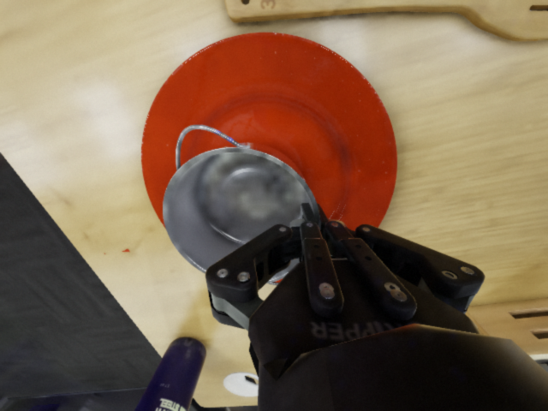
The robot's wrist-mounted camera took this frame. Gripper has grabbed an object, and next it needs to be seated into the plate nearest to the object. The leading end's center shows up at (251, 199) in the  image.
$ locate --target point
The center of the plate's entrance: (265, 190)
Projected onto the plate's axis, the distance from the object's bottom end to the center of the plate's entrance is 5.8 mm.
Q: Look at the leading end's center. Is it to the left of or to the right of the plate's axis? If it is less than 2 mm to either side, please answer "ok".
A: Left
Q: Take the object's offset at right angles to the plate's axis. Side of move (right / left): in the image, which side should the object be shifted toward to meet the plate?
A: Right
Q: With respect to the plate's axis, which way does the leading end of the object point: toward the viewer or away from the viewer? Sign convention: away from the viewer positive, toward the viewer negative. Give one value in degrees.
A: -1
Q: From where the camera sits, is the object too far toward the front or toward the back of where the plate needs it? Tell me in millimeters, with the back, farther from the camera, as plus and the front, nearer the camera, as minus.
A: +12.0 mm
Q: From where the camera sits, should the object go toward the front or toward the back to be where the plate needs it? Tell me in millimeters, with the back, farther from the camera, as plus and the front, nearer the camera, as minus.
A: -12.0 mm
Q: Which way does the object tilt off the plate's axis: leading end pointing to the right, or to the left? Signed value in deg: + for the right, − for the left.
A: -1
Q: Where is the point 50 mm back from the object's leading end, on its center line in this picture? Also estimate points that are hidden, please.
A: (242, 224)
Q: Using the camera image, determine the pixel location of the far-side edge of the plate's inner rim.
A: (234, 275)
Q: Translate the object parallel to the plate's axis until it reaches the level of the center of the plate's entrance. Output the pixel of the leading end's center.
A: (252, 197)
